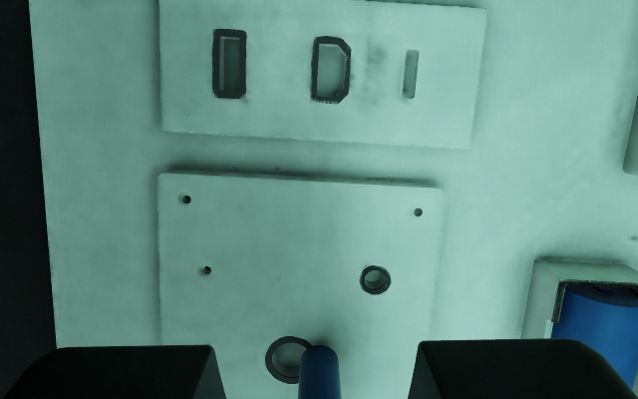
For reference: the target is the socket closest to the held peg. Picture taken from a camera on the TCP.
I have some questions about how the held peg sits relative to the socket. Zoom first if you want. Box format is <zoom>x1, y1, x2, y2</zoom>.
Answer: <zoom>240, 239, 400, 399</zoom>
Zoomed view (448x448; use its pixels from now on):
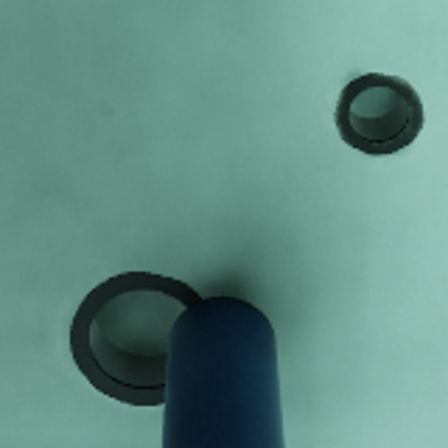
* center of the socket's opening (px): (144, 340)

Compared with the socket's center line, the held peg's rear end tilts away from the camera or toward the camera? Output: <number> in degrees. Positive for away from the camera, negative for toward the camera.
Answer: -1.3
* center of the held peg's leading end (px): (222, 344)
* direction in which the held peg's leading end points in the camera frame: [-0.01, -0.20, 0.98]
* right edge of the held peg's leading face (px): (276, 345)

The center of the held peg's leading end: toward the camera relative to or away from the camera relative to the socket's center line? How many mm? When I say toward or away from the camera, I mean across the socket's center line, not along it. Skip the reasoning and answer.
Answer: toward, 1.7 mm

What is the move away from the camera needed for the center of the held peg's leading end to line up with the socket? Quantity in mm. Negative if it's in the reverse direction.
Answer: 1.7
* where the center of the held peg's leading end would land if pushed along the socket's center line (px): (221, 332)
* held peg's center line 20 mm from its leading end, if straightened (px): (222, 431)
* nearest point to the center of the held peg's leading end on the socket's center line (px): (143, 351)
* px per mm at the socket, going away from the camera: 6.0
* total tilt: 1.3°
